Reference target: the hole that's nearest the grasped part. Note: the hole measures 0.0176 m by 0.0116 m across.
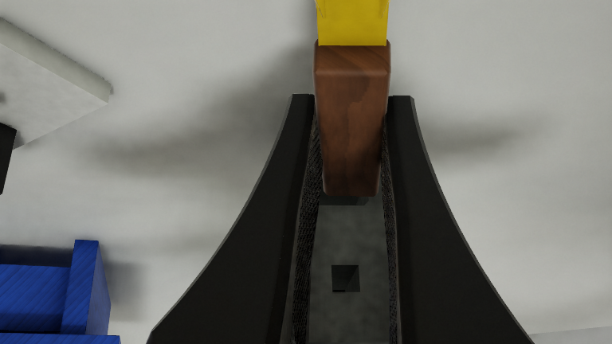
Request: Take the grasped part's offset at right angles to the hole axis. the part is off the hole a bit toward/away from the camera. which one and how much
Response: toward, 2.3 mm
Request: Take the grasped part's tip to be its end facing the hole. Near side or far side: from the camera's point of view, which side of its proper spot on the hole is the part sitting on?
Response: Near side
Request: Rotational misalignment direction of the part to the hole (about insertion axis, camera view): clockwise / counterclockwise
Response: clockwise
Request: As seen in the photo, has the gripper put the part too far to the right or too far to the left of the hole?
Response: It has put it too far to the right.
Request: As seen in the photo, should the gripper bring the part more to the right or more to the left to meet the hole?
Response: It should bring it more to the left.
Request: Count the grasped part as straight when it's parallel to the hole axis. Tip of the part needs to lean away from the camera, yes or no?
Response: No
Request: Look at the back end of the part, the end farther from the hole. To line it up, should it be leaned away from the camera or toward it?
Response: Away
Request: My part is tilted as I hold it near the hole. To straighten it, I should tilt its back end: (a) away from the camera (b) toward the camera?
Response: a
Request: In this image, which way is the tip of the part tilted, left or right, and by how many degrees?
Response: Right, 8 degrees
